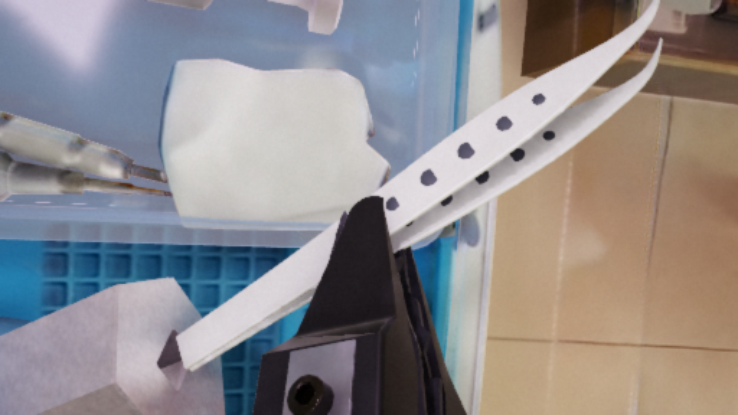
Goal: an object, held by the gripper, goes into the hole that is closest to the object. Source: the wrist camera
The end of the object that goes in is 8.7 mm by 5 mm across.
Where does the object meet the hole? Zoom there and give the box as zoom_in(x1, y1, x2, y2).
zoom_in(120, 205, 330, 415)
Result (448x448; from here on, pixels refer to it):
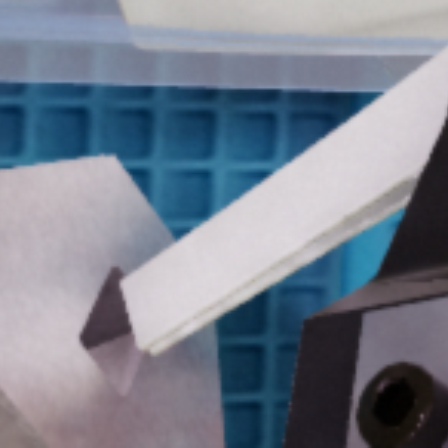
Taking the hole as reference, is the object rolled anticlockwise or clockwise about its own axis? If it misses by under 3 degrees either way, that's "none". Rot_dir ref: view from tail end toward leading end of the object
anticlockwise
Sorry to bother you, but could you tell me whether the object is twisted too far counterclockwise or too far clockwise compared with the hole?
Counterclockwise
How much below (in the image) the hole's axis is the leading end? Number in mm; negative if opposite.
-0.3
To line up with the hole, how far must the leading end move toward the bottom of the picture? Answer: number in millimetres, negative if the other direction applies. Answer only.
0.3
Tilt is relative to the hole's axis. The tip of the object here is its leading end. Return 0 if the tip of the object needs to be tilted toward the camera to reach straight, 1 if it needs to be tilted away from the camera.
1
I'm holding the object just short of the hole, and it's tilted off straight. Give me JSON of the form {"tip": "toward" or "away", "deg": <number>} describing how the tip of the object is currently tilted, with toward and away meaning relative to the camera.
{"tip": "toward", "deg": 5}
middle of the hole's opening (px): x=119, y=328
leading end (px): x=138, y=317
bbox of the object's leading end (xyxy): [118, 278, 158, 357]
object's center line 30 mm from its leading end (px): x=412, y=139
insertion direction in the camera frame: [-0.90, 0.39, 0.19]
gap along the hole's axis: 2.2 mm
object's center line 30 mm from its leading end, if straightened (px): x=431, y=198
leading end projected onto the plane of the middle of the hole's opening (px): x=118, y=325
